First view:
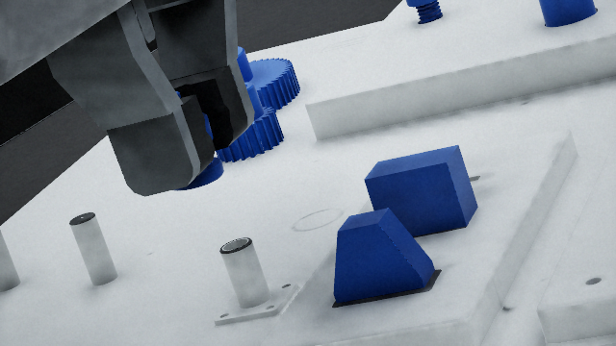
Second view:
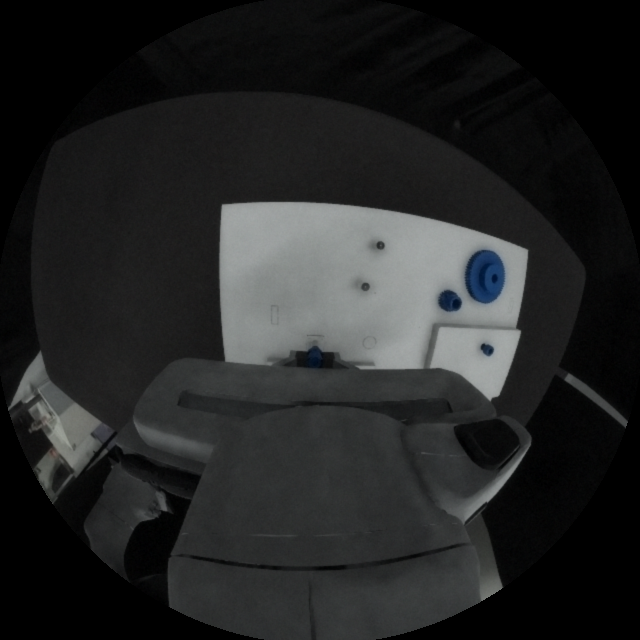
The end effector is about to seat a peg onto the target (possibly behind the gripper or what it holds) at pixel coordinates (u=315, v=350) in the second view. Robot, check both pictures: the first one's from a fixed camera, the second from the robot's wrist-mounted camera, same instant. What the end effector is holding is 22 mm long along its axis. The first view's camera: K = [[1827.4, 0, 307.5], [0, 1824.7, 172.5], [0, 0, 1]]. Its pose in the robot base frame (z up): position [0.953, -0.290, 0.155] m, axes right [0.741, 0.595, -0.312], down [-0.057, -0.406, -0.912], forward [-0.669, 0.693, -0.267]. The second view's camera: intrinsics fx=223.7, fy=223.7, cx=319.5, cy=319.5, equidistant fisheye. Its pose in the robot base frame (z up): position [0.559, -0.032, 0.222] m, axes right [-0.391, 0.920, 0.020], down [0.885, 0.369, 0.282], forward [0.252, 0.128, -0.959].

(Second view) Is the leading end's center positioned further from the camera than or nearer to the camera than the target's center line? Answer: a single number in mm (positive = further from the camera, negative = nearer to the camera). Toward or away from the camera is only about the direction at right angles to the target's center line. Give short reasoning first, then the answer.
The second view: leading end at (314, 354), target at (315, 350)
The first view: leading end at (195, 180), target at (235, 244)
Let g be the gap along the axis, d the offset away from the second view's camera, and s the offset to the right in the second view
s ≈ -0.6 mm
In the second view it looks 3.9 mm out along the axis: 0.41 g + 0.91 d = 3.9
In the first view it looks 17.9 mm out along the axis: 0.96 g - 0.12 d + 0.26 s = 17.9
Solving: g = 18.3 mm, d = -4.0 mm
Answer: -4.0
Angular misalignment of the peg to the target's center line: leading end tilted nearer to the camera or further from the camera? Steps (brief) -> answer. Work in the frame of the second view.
Leading end at (314, 354)
20 mm back along its center line: (314, 366)
If it were straight, that would be at (314, 365)
The difference has a component of 1.6 px further from the camera
At about 1.1 px/mm, that's 1.6 / 1.1 = 1.5 mm
Its rear end leans asin(1.5 / 20) = 4° that way, so its leading end points nearer to the camera
Answer: Nearer
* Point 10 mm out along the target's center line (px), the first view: (222, 207)
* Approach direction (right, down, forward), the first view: [0.31, 0.91, 0.27]
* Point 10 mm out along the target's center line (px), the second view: (315, 354)
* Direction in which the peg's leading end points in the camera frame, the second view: [-0.03, -0.35, 0.94]
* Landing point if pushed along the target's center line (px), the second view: (314, 346)
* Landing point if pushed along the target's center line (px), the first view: (220, 248)
